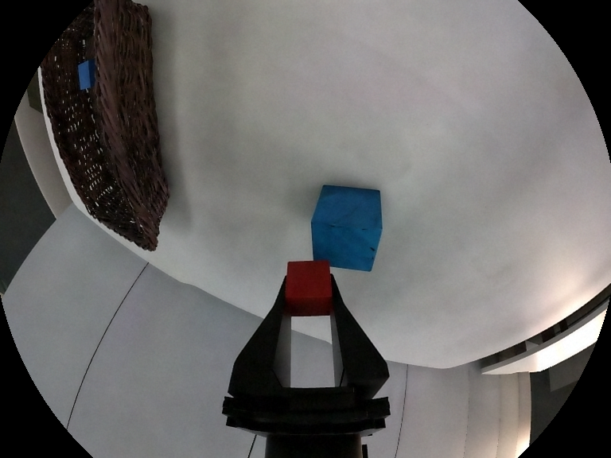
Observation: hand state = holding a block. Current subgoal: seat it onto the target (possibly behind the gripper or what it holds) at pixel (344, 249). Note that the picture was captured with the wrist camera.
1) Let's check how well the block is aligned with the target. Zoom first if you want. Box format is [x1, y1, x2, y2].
[200, 140, 420, 360]
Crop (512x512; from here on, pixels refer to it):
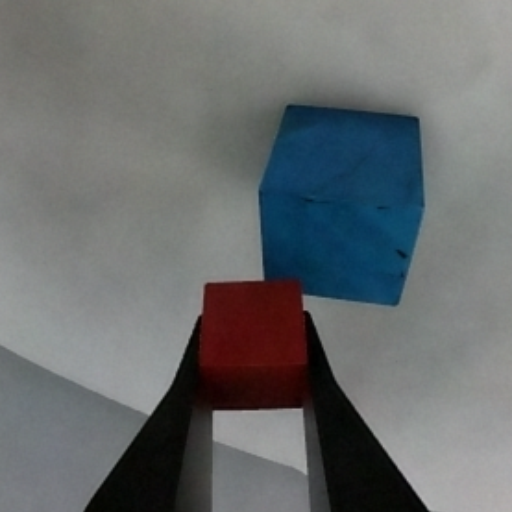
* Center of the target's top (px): (335, 255)
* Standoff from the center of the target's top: 1.95 cm
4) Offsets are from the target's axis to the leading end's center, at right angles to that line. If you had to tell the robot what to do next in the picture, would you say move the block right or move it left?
I'd say move it right.
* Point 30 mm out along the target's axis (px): (322, 333)
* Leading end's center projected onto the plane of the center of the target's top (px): (267, 262)
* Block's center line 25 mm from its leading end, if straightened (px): (235, 377)
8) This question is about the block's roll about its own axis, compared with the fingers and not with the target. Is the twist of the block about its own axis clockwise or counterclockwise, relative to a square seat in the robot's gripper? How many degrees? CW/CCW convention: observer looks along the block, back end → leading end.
Clockwise, 0.5°
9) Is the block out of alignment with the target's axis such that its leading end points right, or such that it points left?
Left
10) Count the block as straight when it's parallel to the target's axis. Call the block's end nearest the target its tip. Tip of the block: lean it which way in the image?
Right
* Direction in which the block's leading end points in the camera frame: [0.00, -0.68, 0.73]
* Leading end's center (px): (254, 308)
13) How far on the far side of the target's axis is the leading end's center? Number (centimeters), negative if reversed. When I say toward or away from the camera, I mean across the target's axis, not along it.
1.10
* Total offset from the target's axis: 2.43 cm
